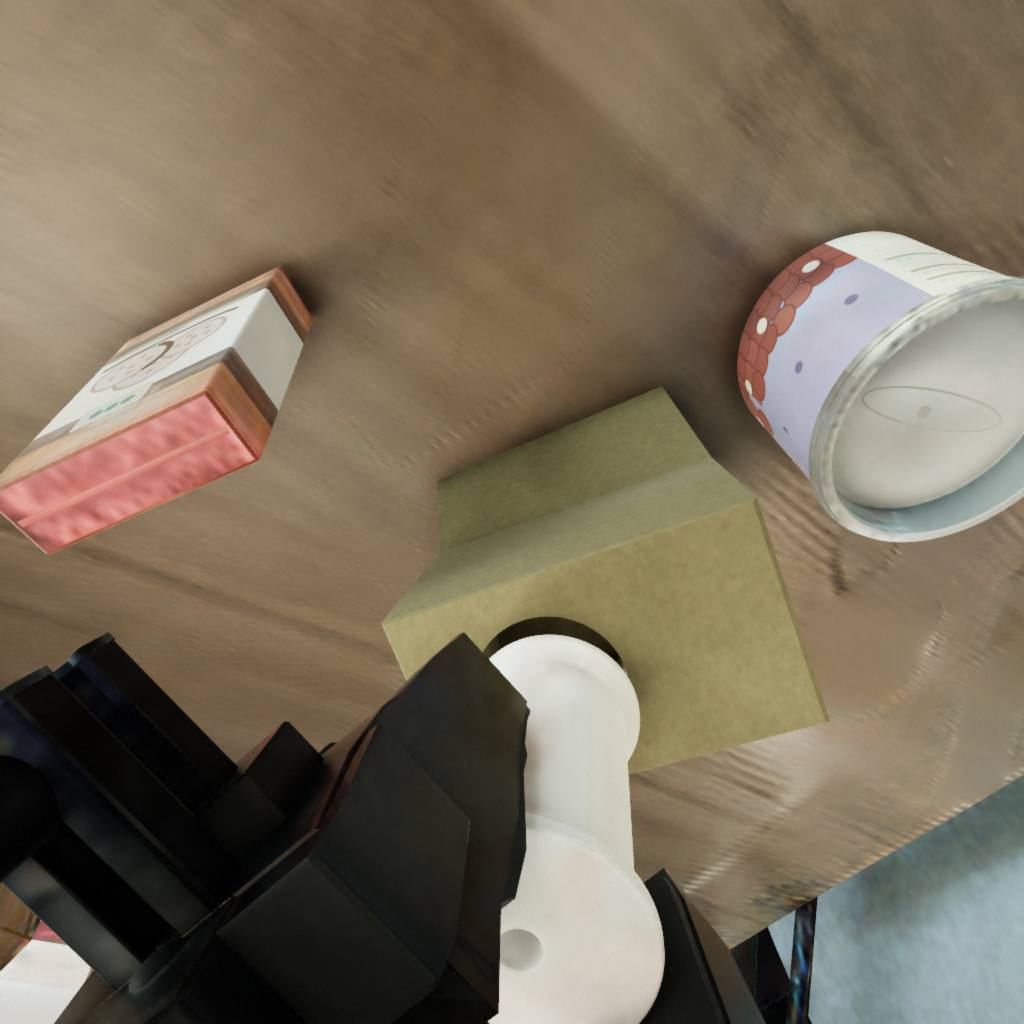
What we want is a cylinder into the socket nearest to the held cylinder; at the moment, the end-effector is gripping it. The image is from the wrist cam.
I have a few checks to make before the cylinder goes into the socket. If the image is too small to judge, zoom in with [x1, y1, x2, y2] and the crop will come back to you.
[230, 444, 810, 1024]
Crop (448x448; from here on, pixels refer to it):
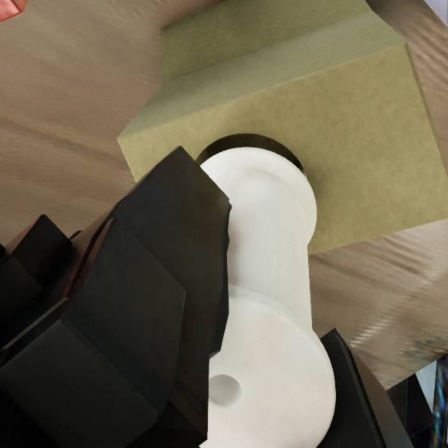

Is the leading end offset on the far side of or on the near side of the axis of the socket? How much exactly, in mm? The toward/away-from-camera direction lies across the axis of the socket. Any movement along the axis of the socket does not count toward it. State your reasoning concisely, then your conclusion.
Leading end at [249, 208], socket at [247, 189]
Gap along the axis ≈ 13.8 mm
Pushed straight in, it lands at [253, 180]
Its miss has a component of 9.9 px to the near side
Scale that way ≈ 3.57 px/mm
Offset = 9.9 / 3.57 = 2.8 mm
Final answer: 2.8 mm to the near side
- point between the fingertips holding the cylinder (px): [233, 295]
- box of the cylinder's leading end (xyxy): [185, 146, 316, 266]
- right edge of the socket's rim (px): [307, 200]
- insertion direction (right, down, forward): [0.13, -0.22, 0.97]
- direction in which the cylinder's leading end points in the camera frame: [0.13, -0.22, 0.97]
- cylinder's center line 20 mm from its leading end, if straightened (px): [242, 260]
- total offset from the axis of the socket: 3.0 mm
